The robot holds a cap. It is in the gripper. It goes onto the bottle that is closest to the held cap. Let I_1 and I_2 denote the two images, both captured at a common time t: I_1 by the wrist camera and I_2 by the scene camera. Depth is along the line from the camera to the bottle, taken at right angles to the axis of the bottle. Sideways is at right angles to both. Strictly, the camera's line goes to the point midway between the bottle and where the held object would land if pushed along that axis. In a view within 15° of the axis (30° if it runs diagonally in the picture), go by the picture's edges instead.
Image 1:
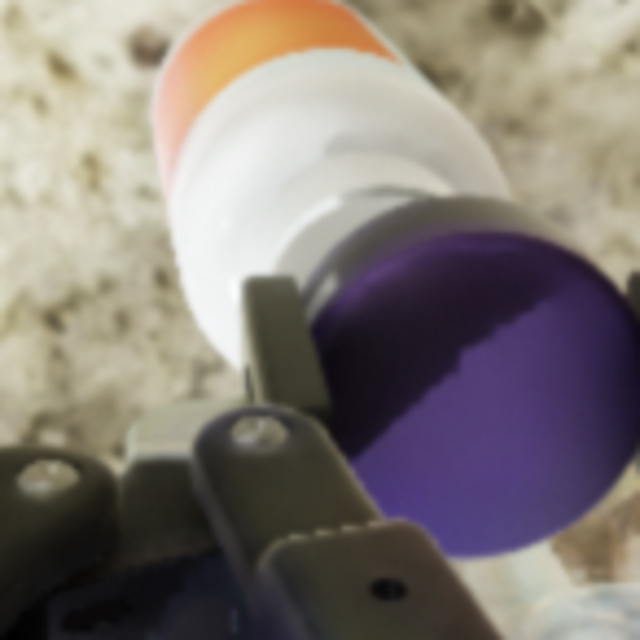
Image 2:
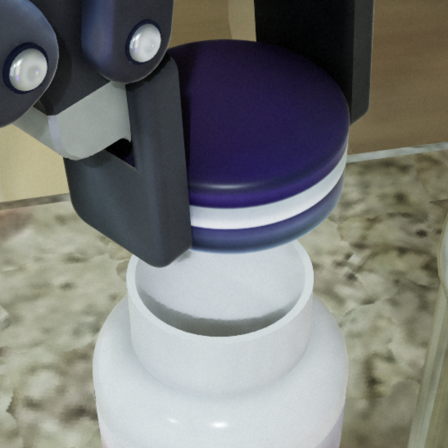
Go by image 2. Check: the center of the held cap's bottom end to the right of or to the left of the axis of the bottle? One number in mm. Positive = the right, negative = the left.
1.5

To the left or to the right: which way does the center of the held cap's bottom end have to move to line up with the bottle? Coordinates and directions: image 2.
Left

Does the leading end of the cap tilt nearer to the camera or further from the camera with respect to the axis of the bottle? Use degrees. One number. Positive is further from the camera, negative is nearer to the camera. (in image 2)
1

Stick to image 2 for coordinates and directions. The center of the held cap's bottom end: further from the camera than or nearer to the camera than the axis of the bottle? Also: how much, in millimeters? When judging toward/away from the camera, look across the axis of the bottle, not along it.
Further, 4.8 mm

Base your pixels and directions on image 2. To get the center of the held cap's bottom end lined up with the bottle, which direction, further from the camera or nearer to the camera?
Nearer
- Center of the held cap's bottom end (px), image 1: (448, 350)
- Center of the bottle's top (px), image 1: (379, 307)
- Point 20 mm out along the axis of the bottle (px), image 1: (413, 373)
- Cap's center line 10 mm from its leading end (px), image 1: (468, 388)
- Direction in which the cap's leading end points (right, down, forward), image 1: [-0.06, -0.28, 0.96]
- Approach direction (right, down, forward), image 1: [-0.07, -0.27, 0.96]
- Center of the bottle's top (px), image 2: (220, 273)
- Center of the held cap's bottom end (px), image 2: (227, 175)
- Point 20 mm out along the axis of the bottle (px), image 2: (219, 188)
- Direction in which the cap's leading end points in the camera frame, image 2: [-0.02, 0.67, 0.74]
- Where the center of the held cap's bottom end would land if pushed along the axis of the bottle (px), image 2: (228, 255)
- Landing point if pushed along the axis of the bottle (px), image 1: (413, 289)
